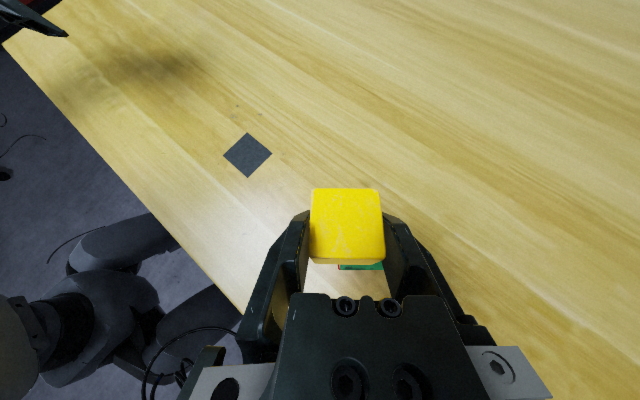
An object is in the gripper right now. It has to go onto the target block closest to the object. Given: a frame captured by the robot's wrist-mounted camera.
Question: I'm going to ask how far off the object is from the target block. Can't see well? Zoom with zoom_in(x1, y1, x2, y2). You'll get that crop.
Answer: zoom_in(240, 160, 400, 320)
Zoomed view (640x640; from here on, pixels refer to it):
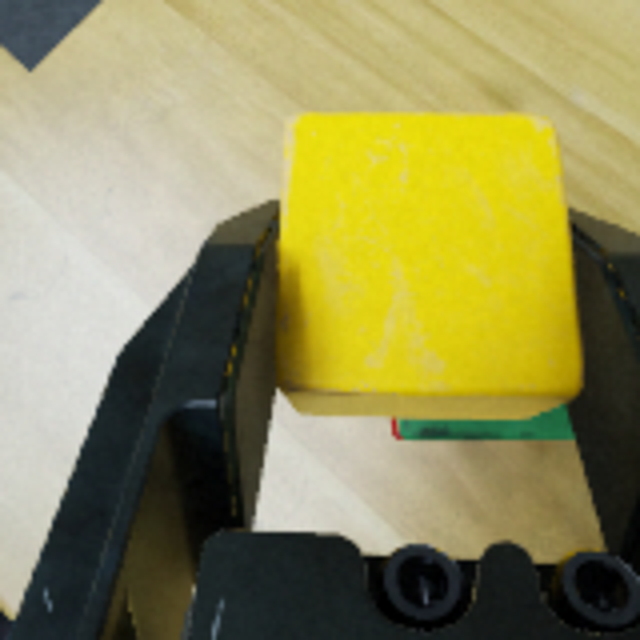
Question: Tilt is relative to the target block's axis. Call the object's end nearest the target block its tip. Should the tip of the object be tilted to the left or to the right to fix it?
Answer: The tip should be tilted to the right.
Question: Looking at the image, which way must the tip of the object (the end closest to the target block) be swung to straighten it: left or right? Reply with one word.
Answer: right
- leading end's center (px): (407, 304)
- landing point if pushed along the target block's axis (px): (404, 310)
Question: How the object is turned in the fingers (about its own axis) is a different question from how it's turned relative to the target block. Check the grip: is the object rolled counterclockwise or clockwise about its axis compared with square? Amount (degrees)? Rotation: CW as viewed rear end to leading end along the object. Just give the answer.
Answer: counterclockwise, 1 deg
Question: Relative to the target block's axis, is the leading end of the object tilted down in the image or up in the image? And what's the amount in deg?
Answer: down, 8 deg
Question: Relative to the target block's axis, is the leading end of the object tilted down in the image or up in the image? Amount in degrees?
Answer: down, 8 deg
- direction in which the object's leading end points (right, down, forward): [0.04, 0.39, 0.92]
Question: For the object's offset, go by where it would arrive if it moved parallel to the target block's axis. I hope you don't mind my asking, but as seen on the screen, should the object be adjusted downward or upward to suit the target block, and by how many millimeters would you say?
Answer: Downward, 4.9 mm
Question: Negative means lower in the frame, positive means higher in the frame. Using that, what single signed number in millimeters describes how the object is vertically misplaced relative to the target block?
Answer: +4.9 mm
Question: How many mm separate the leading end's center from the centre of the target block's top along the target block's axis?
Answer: Unclear from nearly end-on: roughly 8 to 25 mm. A side view would settle it.
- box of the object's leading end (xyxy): [295, 201, 526, 421]
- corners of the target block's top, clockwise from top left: (391, 238), (587, 233), (609, 440), (399, 442)
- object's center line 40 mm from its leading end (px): (424, 241)
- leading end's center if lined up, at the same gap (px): (508, 331)
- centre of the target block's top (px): (495, 335)
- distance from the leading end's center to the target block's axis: 18.8 mm
